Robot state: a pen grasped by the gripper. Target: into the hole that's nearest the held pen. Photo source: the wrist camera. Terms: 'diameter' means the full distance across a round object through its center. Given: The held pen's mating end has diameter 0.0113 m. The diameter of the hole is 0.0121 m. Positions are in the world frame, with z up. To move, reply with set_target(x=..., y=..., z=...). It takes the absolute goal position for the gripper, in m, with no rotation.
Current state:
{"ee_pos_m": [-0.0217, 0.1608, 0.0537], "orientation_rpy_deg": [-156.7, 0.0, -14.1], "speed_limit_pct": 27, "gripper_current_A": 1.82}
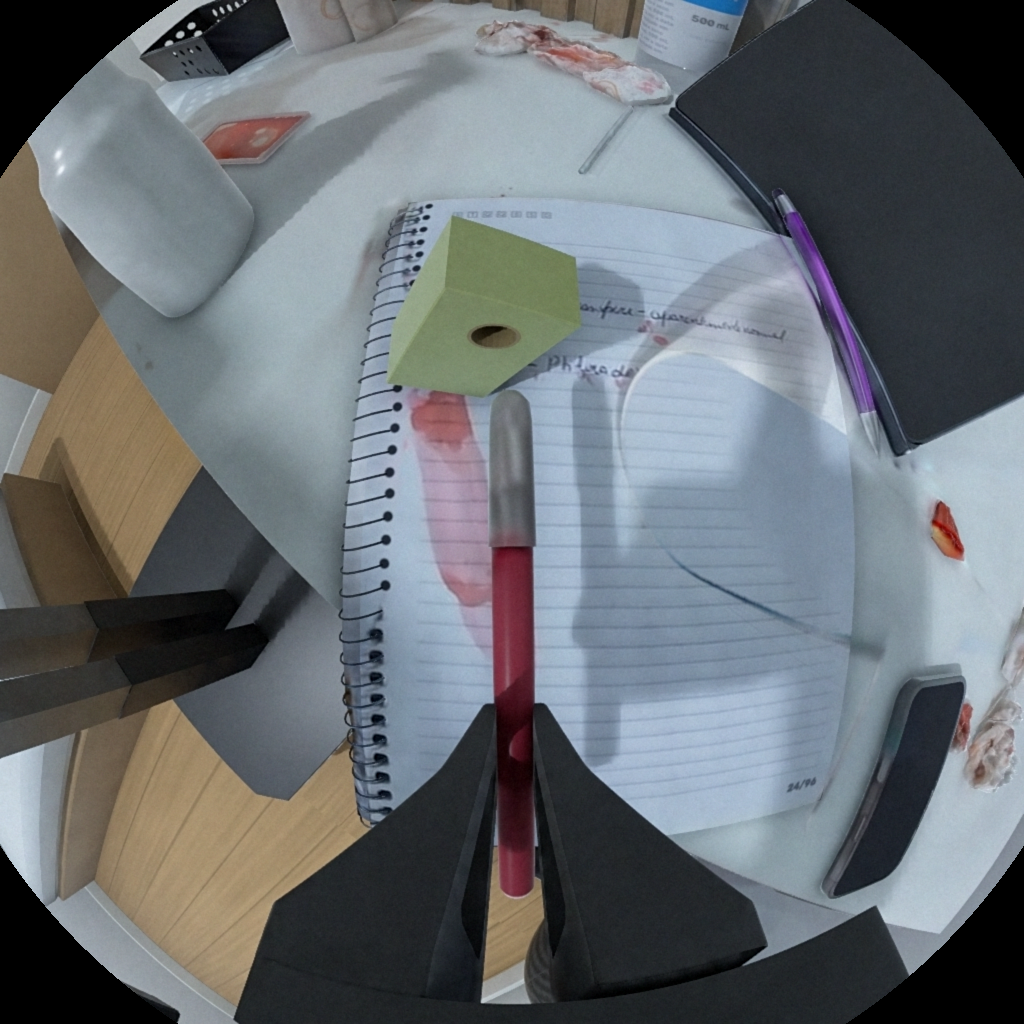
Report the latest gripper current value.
1.82 A
